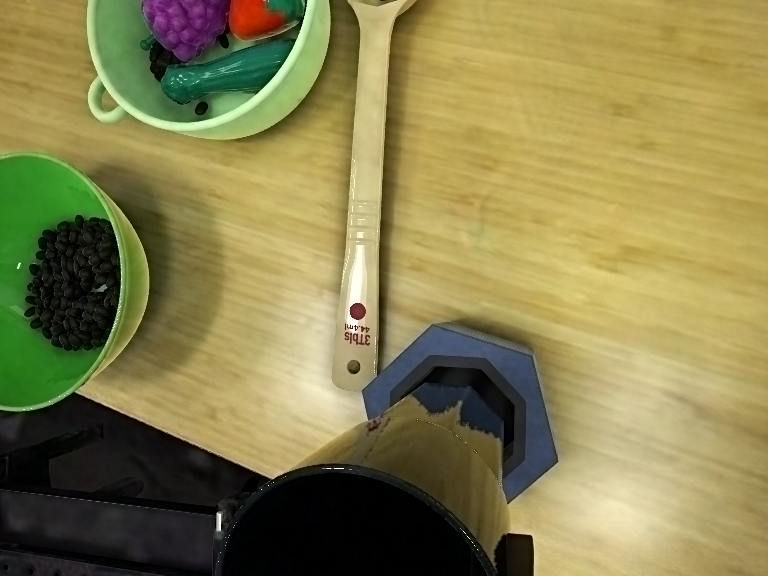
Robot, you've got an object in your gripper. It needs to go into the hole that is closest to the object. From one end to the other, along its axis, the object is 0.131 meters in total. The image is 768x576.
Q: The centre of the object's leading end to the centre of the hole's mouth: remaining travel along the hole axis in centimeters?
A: Unclear when looking along the axis: roughly 2.10 to 5.20 cm. A side view would help.
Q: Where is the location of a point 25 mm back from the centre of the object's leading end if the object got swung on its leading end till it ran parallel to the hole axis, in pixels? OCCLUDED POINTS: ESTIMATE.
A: (438, 450)
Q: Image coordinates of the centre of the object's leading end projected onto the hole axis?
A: (446, 437)
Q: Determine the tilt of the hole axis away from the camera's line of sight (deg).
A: 14.1
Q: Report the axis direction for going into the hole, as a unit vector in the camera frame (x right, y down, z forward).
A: [0.26, 0.03, 0.96]
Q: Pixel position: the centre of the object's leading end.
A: (447, 437)
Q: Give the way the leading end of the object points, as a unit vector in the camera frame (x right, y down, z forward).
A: [0.29, -0.08, 0.95]
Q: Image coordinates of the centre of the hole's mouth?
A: (455, 424)
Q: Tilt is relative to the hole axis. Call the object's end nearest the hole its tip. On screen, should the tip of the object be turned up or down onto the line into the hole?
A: down
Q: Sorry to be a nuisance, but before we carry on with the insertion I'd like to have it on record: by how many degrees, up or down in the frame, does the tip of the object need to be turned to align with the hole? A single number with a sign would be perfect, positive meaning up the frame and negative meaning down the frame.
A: -6.7°
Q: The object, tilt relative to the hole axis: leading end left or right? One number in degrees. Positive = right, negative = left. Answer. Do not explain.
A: 1.6
